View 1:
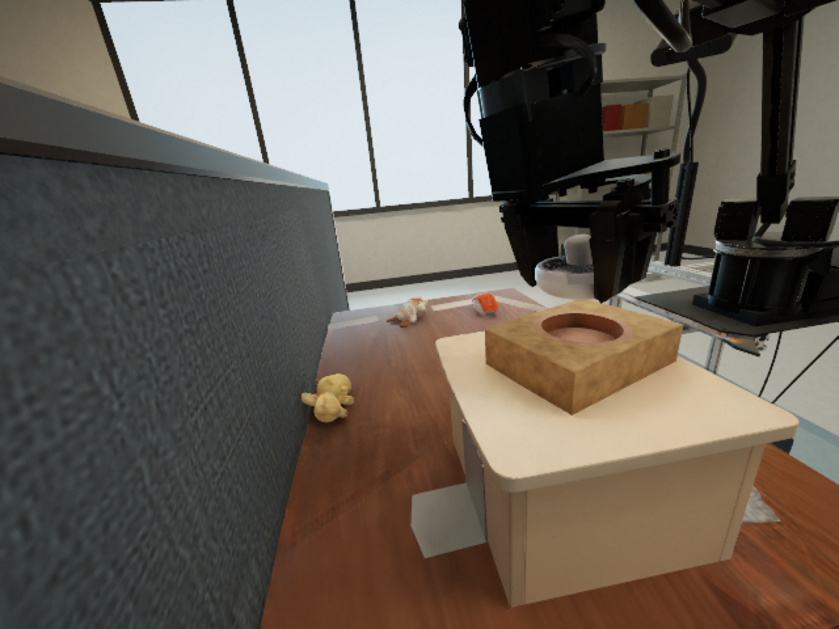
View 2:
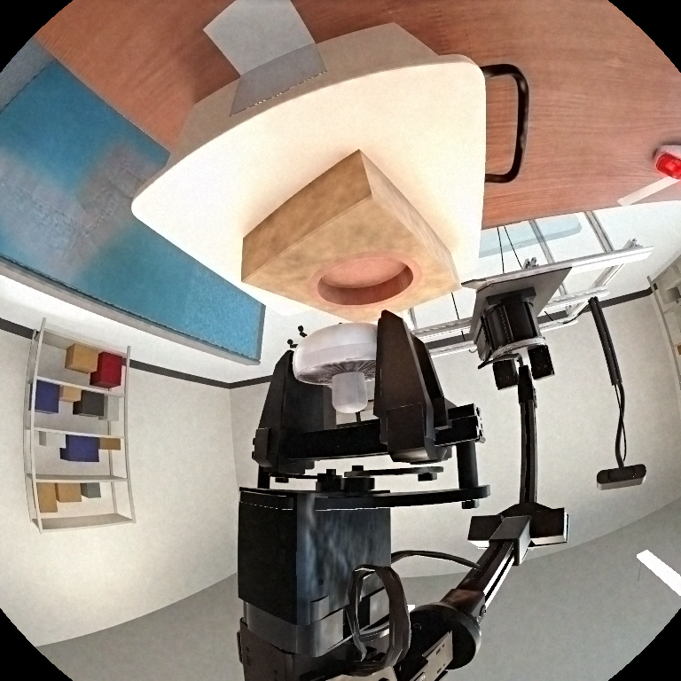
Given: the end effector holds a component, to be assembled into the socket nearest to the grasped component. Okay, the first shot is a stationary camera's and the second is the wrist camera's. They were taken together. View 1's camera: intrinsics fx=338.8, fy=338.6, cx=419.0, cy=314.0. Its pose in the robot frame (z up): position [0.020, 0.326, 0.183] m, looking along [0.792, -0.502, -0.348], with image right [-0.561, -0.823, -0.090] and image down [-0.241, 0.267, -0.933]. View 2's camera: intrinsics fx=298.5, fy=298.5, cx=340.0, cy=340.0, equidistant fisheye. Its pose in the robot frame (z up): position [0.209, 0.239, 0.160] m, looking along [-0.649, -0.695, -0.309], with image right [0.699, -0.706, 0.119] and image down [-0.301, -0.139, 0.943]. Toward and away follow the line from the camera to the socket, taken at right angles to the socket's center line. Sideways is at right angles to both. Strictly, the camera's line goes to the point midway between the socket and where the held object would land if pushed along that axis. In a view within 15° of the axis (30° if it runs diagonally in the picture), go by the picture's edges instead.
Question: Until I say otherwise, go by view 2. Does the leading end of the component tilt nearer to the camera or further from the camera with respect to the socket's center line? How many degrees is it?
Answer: further, 1.2°
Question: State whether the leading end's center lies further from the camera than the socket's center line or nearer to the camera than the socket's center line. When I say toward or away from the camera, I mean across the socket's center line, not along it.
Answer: nearer
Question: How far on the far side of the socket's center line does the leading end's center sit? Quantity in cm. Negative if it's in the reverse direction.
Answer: -0.84
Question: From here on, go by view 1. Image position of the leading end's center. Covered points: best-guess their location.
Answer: (577, 292)
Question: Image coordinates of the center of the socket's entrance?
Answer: (581, 326)
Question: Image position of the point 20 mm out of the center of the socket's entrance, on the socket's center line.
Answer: (583, 296)
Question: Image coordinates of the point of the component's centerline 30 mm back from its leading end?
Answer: (580, 240)
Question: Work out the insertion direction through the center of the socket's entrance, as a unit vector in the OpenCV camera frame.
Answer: [0.09, 0.93, 0.35]
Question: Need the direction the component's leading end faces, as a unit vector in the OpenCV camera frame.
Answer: [0.11, 0.93, 0.35]
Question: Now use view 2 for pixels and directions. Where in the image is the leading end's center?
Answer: (345, 335)
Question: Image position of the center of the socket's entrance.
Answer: (365, 284)
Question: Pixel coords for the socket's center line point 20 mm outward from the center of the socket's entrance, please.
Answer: (372, 322)
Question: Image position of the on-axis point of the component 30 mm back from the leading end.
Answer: (354, 404)
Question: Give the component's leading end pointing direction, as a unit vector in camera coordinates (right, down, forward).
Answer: [-0.11, -0.94, 0.33]
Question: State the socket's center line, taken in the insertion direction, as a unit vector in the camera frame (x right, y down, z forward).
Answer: [-0.12, -0.94, 0.31]
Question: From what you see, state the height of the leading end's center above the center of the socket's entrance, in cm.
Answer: 2.76 cm
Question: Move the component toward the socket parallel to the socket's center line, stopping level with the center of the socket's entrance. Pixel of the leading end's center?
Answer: (338, 280)
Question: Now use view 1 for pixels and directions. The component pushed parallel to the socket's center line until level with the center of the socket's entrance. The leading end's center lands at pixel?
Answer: (574, 335)
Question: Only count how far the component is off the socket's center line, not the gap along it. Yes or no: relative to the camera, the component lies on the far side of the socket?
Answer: No
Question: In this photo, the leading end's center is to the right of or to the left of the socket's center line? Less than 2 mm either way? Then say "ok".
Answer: left
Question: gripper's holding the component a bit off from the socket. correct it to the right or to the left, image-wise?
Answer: to the right
